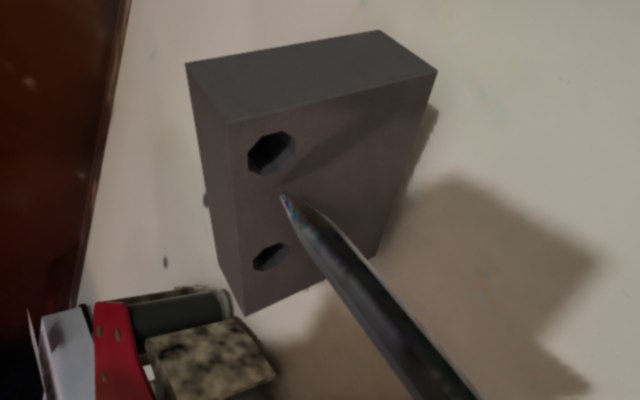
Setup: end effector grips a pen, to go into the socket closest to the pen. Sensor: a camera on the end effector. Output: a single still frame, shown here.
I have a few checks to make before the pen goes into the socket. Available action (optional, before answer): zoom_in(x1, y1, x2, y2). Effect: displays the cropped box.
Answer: zoom_in(200, 90, 400, 290)
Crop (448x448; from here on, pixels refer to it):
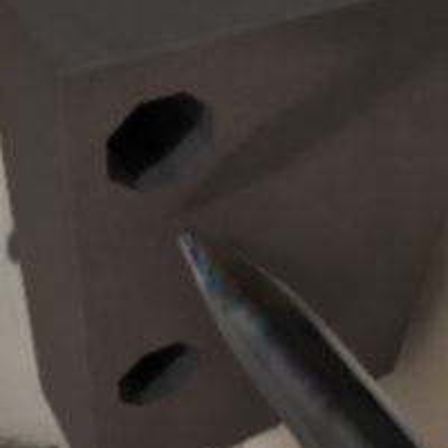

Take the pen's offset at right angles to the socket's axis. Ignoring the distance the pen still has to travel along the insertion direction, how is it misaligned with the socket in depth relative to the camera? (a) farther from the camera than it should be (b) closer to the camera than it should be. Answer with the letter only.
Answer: a

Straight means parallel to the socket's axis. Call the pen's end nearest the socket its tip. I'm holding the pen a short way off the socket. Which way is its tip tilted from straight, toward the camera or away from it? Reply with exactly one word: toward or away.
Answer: away

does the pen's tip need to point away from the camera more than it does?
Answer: no
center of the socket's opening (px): (161, 144)
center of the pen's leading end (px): (183, 230)
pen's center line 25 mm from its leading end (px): (325, 393)
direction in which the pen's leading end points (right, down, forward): [-0.53, -0.55, 0.65]
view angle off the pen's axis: 45°
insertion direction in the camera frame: [-0.51, -0.66, 0.56]
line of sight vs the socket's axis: 47°
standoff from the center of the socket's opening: 2.9 mm
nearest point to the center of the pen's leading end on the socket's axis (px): (175, 162)
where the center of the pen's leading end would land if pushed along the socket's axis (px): (171, 211)
